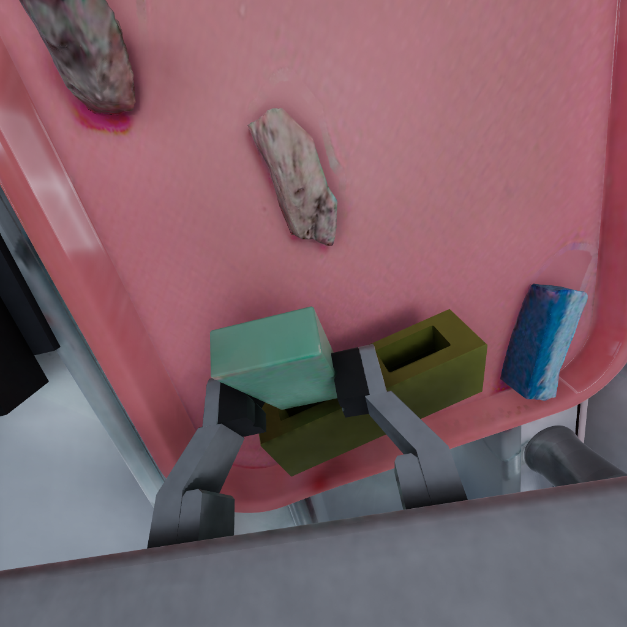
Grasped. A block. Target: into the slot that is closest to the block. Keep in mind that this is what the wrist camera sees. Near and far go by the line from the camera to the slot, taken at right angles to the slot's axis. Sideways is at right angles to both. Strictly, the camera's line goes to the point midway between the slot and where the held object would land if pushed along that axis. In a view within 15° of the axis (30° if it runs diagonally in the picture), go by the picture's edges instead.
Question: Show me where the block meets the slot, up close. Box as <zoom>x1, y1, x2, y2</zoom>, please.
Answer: <zoom>170, 200, 410, 440</zoom>
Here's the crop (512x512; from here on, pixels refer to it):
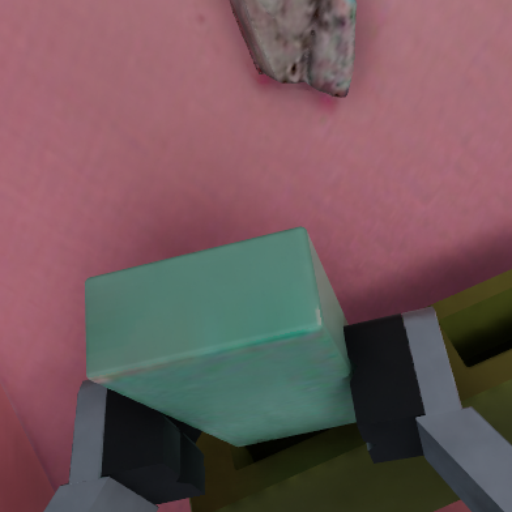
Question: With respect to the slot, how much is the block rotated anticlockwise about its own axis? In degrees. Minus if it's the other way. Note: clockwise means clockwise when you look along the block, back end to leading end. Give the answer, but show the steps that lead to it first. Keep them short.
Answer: Across its leading end, its midline runs from (232, 415) to (369, 385)
Matched to the slot, that would run from (235, 429) to (364, 371)
So it's rolled about 12° clockwise
So: -12
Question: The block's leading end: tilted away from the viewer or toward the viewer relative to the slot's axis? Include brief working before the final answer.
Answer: If it were straight, the block would be seen about 37° from end-on
It's seen about 16° from end-on
Its back end leans 37 - 16 = 21° toward the viewer, so its leading end points away from the viewer
So: away
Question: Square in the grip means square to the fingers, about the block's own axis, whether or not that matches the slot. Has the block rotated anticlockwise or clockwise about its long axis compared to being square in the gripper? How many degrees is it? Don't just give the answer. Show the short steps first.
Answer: Across its leading end, its midline runs from (232, 415) to (369, 385)
Square in the fingers, that would run from (232, 414) to (369, 386)
So it's rolled about 1° anticlockwise
So: 1° anticlockwise
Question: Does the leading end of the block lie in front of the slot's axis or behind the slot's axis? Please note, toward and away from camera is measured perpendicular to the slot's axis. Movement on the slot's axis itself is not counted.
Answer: in front
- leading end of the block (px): (300, 400)
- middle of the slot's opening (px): (293, 413)
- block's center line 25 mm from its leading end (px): (270, 372)
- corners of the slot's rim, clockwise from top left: (223, 415), (346, 360), (369, 411), (235, 471)
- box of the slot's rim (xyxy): [223, 360, 369, 471]
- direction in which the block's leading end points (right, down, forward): [0.19, 0.41, 0.89]
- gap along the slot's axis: 6.0 mm
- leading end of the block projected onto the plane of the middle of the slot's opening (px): (308, 415)
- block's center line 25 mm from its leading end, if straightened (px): (257, 325)
